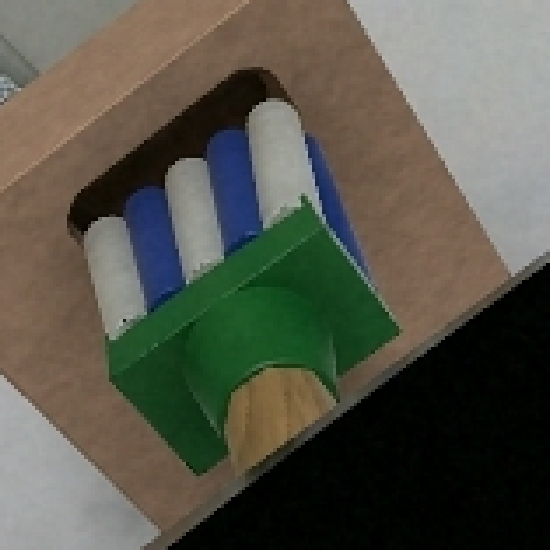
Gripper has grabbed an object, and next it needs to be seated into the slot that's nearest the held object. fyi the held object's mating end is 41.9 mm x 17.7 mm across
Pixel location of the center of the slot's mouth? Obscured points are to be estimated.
(187, 171)
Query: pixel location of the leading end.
(203, 196)
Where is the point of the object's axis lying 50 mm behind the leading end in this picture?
(254, 342)
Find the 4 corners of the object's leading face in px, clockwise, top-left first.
(72, 235), (279, 87), (330, 158), (129, 301)
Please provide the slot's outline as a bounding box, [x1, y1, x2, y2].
[68, 68, 300, 273]
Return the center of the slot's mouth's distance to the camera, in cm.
19.5 cm
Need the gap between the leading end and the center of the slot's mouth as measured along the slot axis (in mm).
5.4 mm
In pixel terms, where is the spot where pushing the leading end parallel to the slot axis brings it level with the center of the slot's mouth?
(192, 184)
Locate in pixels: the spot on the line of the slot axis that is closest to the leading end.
(198, 183)
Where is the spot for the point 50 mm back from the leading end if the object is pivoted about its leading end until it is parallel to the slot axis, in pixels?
(330, 344)
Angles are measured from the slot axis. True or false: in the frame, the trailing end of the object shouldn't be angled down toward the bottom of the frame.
False
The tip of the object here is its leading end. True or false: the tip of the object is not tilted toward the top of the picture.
True
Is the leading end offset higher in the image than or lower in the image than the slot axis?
Lower
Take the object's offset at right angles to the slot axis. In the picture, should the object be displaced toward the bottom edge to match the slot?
No
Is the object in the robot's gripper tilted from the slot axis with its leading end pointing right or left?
Right
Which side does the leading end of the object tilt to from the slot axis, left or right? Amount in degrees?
Right, 12 deg
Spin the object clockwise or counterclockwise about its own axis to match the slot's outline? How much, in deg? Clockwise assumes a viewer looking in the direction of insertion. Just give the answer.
Clockwise, 1 deg
